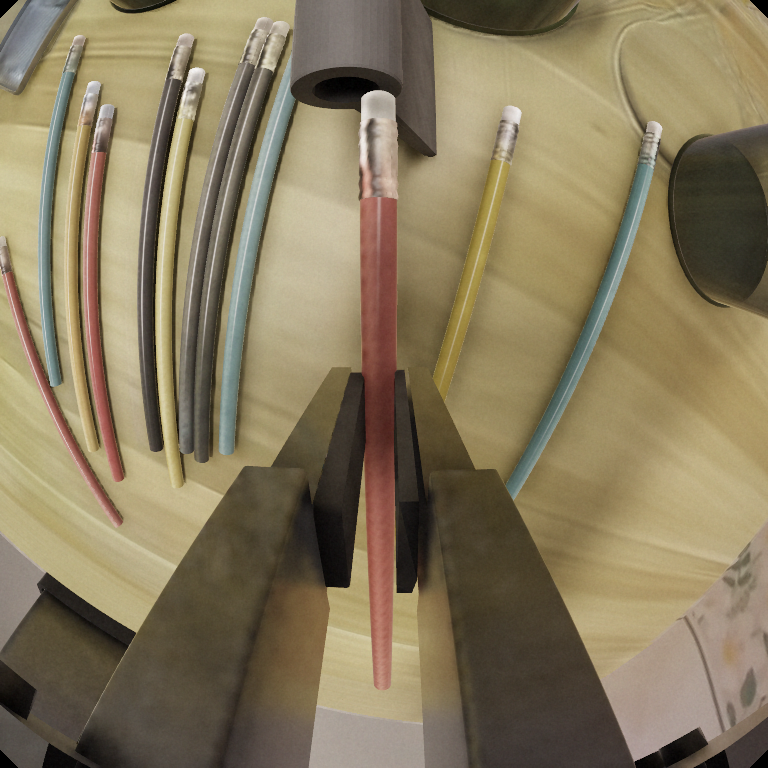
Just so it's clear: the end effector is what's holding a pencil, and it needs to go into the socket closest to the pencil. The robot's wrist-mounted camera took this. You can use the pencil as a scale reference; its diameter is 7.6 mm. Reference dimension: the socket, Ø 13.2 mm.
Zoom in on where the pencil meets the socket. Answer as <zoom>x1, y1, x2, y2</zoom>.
<zoom>310, 0, 540, 230</zoom>
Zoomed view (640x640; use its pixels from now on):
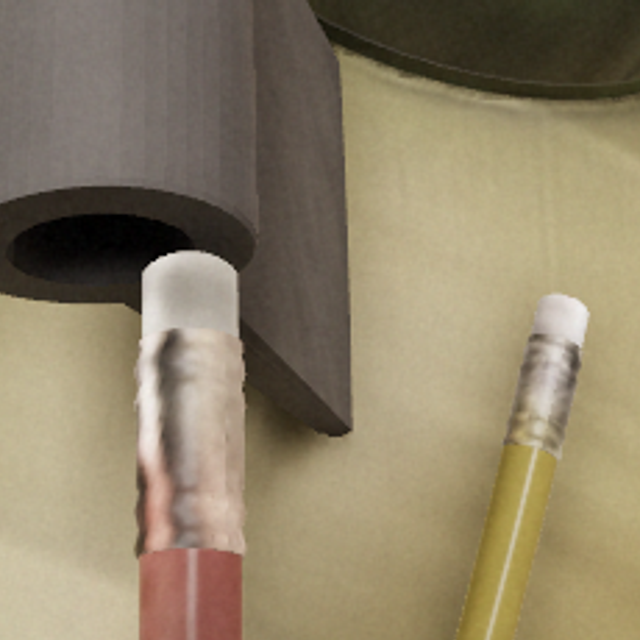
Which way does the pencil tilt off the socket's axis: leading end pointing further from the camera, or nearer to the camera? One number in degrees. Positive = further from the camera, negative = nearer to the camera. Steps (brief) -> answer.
If it were straight, the pencil would be seen about 66° from end-on
It's seen about 63° from end-on
Its tail end leans 66 - 63 = 3° nearer to the camera, so its leading end points further from the camera
Answer: +3
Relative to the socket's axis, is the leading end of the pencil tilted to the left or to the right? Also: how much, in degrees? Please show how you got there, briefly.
Leading end at [190, 266]
20 mm back along its center line: [190, 518]
If it were straight, that would be at [191, 521]
The difference has a component of 1.9 px to the left
At about 14.6 px/mm, that's 1.9 / 14.6 = 0.1 mm
Its tail end leans asin(0.1 / 20) = 0° that way
Answer: 0 degrees
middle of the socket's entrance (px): [100, 252]
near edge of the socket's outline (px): [96, 213]
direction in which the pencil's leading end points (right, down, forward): [0.00, -0.95, -0.30]
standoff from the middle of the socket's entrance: 1.2 mm
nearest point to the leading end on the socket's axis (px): [100, 266]
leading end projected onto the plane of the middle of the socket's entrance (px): [189, 252]
